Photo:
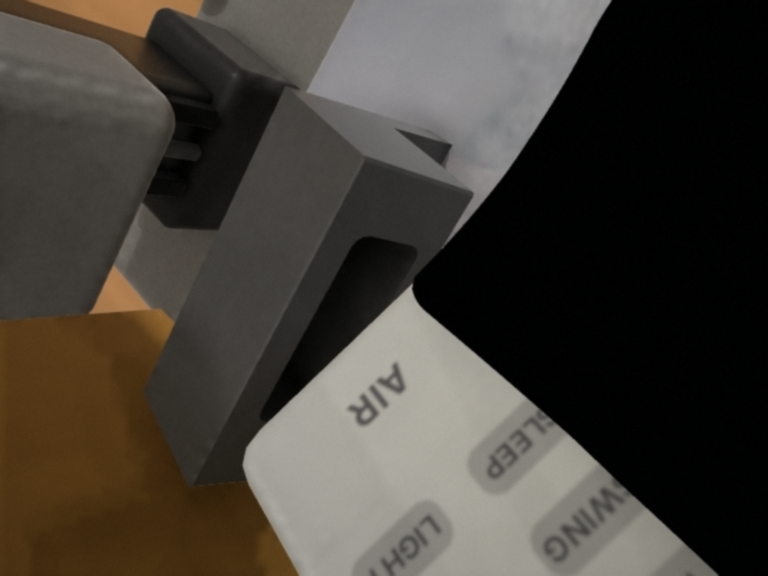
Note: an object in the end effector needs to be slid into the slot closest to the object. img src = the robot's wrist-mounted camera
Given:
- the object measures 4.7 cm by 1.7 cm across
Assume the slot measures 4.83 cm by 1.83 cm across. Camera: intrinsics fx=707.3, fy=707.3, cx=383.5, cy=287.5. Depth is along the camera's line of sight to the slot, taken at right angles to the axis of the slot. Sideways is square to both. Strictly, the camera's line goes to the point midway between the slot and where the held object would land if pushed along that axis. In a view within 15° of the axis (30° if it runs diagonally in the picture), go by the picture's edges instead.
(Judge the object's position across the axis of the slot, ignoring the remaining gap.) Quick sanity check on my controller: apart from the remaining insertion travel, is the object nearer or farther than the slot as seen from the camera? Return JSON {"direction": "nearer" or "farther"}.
{"direction": "nearer"}

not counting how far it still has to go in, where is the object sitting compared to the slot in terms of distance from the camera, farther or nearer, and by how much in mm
nearer, 27.5 mm

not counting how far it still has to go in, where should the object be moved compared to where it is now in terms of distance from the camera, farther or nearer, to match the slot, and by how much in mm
farther, 27.5 mm

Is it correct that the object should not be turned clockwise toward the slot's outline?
Yes

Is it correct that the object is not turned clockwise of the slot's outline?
No
